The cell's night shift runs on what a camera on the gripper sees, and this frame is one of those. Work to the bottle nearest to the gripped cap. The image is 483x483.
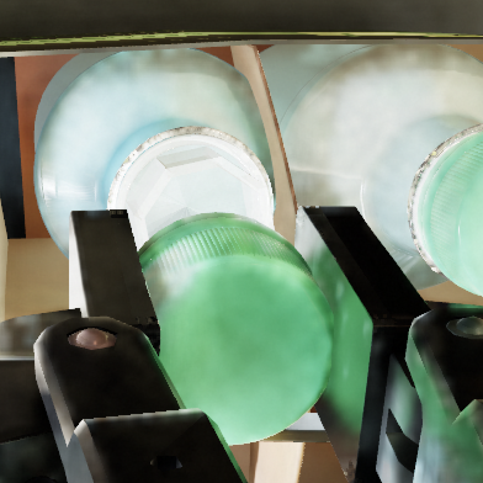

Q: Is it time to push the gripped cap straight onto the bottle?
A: Not yet. Swing the gripped cap's tail end 8° toward the top of the picture, pivoting on its leading end. Shift the gripped cap 7 mm toward the top of the picture. Then guide it straight on.
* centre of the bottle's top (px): (205, 228)
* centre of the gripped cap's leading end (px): (210, 301)
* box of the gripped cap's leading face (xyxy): [117, 211, 303, 386]
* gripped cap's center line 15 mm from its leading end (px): (230, 343)
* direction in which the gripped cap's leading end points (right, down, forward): [-0.01, -0.42, 0.91]
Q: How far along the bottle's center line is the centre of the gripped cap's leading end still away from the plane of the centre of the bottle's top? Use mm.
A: Can't tell exactly from nearly end-on: probably 8 to 28 mm. A side view would settle it.
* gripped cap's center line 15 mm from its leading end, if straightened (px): (227, 328)
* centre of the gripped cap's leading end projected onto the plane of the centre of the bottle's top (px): (193, 275)
